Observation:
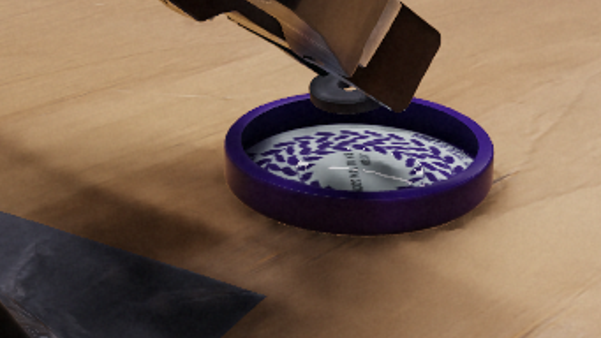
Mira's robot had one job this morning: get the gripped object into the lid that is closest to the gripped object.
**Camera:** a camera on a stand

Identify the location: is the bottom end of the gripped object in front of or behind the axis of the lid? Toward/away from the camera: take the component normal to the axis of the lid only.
In front
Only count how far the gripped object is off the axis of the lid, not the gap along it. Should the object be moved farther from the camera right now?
Yes
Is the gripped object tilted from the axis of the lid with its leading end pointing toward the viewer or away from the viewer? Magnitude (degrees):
5° away
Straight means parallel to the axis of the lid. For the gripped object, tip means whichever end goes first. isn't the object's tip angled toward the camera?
no
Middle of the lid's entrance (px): (361, 140)
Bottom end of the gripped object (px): (353, 93)
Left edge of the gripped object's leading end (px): (309, 96)
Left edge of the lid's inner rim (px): (240, 135)
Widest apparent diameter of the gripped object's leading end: 86 px
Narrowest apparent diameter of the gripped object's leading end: 39 px
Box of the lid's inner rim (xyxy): [240, 95, 477, 193]
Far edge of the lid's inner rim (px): (362, 95)
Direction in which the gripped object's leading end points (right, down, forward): [0.01, 0.83, 0.55]
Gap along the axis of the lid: 14 mm
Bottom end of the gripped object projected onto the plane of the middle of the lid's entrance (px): (351, 146)
